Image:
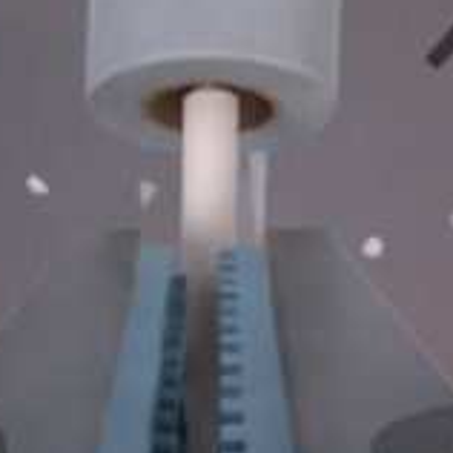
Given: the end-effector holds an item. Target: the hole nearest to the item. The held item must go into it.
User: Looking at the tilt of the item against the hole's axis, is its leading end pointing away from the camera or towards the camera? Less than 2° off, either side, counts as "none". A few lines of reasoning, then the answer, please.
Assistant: If it were straight, the item would be seen about 68° from end-on
It's seen about 69° from end-on
Its back end leans 69 - 68 = 1° away from the camera, so its leading end points towards the camera
Answer: none
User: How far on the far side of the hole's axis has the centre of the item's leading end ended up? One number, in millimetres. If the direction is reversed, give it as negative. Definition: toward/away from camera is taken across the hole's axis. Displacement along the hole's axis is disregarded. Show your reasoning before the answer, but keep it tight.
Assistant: Leading end at (211, 94), hole at (210, 110)
Gap along the axis ≈ 0.2 mm
Pushed straight in, it lands at (211, 91)
Its miss has a component of 18.2 px towards the camera
Scale that way ≈ 5.12 px/mm
Offset = 18.2 / 5.12 = 3.6 mm
Answer: -3.6
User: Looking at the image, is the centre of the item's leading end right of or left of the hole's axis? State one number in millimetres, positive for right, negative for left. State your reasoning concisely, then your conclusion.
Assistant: Leading end at (211, 94), hole at (210, 110)
Gap along the axis ≈ 0.2 mm
Pushed straight in, it lands at (211, 91)
Its miss has a component of 0.1 px right
Scale that way ≈ 12.86 px/mm
Offset = 0.1 / 12.86 = 0.0 mm
Answer: 0.0
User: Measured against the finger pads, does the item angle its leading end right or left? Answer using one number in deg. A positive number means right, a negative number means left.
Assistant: 1
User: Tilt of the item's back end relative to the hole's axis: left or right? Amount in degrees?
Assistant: Right, 1°
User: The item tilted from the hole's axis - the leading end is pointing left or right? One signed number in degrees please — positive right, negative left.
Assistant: -1
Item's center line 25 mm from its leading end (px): (205, 420)
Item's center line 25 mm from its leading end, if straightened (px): (200, 419)
